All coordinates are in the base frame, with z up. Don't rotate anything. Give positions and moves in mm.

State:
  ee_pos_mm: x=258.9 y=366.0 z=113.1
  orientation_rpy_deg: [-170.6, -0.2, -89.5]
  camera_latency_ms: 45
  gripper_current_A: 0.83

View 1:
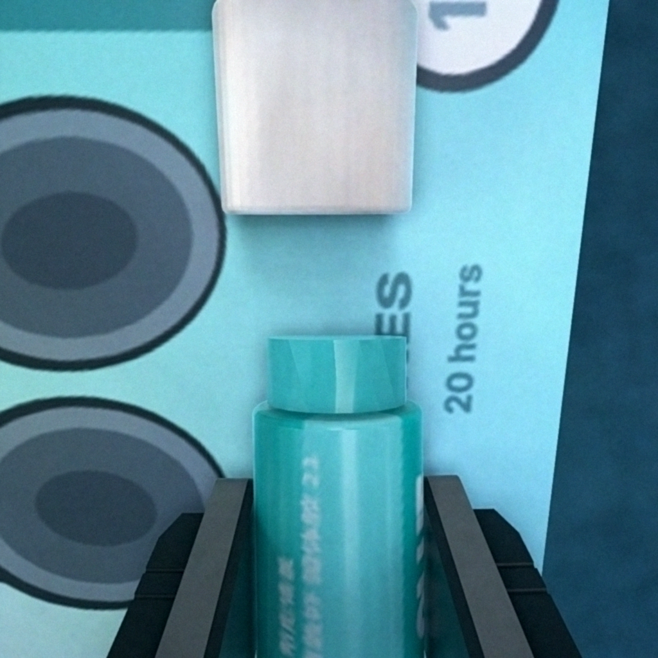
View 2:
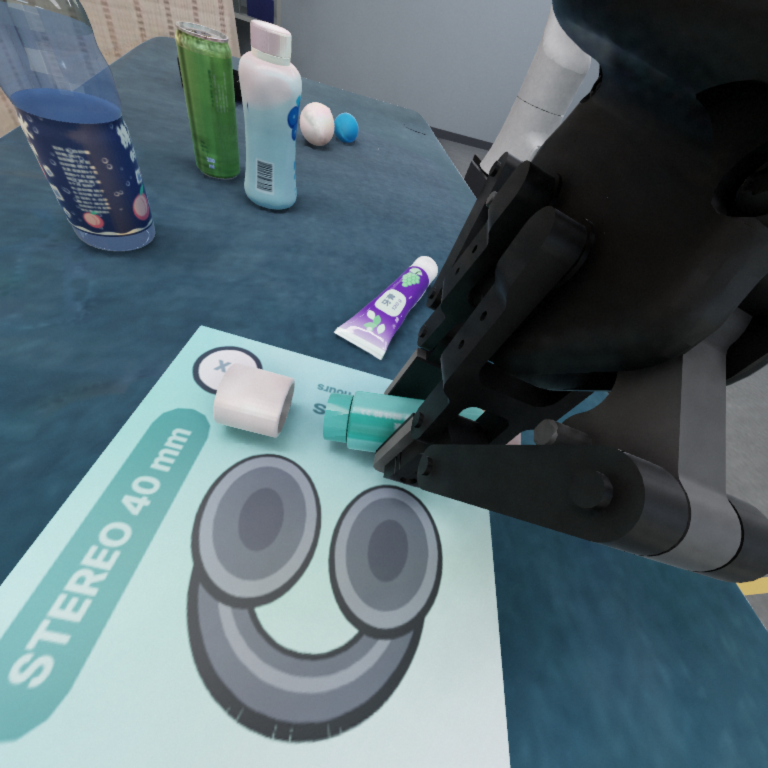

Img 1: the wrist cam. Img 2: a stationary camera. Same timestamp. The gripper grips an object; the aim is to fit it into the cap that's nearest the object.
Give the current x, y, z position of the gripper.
x=258.9 y=366.0 z=113.1
